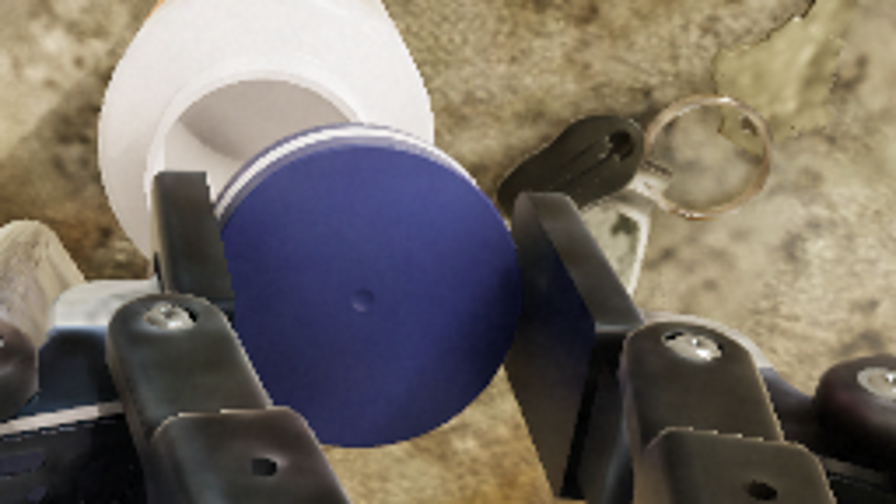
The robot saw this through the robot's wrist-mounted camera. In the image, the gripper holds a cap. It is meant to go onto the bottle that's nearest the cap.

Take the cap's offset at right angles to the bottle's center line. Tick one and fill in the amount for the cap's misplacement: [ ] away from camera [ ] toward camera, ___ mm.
Away from camera, 11.2 mm
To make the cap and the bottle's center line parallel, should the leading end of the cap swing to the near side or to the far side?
Near side
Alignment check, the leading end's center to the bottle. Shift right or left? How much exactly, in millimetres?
Left, 10.4 mm
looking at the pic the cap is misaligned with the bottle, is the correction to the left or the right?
to the left
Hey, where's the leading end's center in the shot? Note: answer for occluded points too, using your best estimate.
(346, 272)
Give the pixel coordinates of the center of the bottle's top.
(261, 185)
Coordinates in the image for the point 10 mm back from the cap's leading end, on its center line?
(358, 292)
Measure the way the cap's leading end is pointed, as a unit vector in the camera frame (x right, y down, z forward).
[0.02, -0.21, 0.98]
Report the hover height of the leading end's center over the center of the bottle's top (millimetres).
4.9 mm
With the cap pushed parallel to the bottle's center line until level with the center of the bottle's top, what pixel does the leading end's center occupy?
(344, 260)
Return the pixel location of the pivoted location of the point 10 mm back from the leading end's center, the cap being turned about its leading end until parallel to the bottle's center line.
(349, 298)
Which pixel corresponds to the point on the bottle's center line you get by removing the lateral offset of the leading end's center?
(261, 195)
